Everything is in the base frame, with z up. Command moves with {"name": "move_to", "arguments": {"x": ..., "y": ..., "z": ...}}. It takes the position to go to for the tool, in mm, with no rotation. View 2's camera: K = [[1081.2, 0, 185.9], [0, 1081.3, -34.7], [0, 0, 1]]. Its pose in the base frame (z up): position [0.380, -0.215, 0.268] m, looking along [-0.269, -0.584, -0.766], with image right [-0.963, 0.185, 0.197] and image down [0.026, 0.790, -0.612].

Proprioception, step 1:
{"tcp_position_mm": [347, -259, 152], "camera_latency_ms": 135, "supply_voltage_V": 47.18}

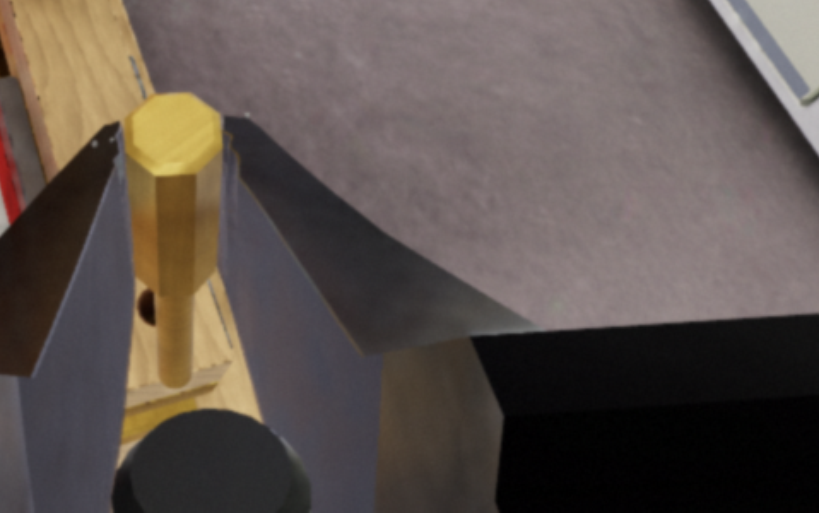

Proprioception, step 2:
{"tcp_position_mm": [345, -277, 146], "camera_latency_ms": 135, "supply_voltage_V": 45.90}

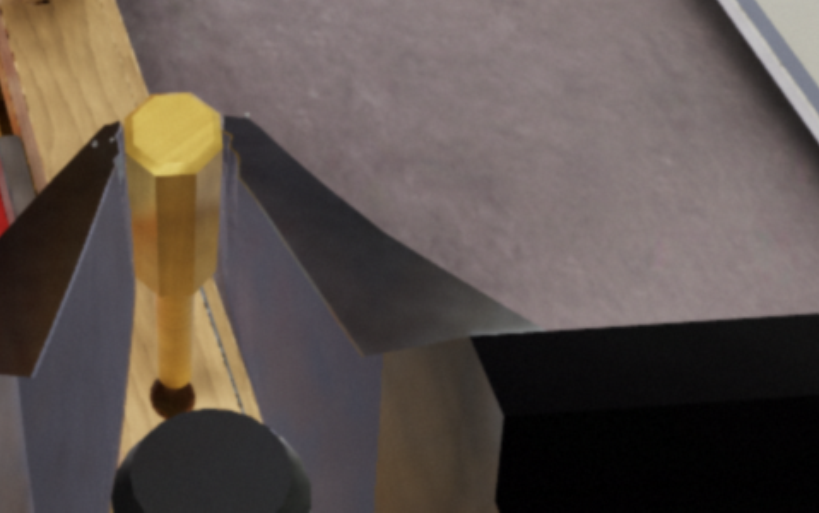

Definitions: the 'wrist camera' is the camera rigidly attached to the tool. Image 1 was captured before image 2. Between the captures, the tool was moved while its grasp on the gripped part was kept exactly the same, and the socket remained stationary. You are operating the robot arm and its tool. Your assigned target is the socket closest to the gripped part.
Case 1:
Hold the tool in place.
{"name": "move_to", "arguments": {"x": 345, "y": -277, "z": 146}}

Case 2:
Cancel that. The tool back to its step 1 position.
{"name": "move_to", "arguments": {"x": 347, "y": -259, "z": 152}}
